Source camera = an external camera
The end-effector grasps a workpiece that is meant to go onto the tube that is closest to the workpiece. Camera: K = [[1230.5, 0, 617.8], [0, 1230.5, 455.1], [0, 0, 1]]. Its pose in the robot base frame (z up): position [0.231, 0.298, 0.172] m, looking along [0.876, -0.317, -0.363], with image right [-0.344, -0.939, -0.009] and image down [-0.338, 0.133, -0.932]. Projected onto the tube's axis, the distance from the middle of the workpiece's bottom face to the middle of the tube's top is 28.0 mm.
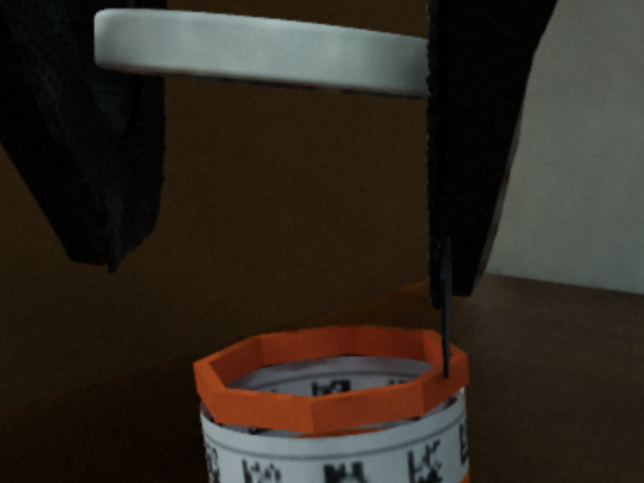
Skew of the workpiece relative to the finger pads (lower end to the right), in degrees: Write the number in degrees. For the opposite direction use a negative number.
+1

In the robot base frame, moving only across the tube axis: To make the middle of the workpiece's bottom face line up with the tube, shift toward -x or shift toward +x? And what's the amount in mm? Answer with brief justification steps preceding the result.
Move to the right ≈ 1.8 mm, along [-0.10, -0.99, 0.00]
Move away from the viewer ≈ 1.2 mm, along [0.99, -0.10, 0.00]
x: 1.8 × -0.1 + 1.2 × 0.99 = 1.0 mm
So: +x, 1.0 mm

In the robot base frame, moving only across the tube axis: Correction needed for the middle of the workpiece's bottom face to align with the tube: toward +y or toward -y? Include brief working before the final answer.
Move to the right ≈ 1.8 mm, along [-0.10, -0.99, 0.00]
Move away from the viewer ≈ 1.2 mm, along [0.99, -0.10, 0.00]
y: 1.8 × -0.99 + 1.2 × -0.1 = -1.9 mm
So: -y

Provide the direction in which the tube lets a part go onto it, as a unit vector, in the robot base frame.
[0.00, 0.00, -1.00]

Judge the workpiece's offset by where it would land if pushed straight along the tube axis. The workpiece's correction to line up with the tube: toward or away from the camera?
Away

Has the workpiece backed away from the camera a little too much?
No

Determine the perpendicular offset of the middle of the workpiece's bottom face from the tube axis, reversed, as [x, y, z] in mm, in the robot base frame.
[1.0, -1.9, 0.0]

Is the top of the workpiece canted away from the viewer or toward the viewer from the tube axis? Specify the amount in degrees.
Away, 5 degrees

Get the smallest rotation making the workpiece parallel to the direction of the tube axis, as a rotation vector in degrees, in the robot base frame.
[-7, -4, 0]

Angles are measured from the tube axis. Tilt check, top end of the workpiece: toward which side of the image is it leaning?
Right
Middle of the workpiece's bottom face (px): (285,86)
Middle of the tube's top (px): (331,358)
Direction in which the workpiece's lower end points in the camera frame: [-0.09, 0.96, 0.25]
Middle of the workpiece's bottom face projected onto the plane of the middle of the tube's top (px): (314,363)
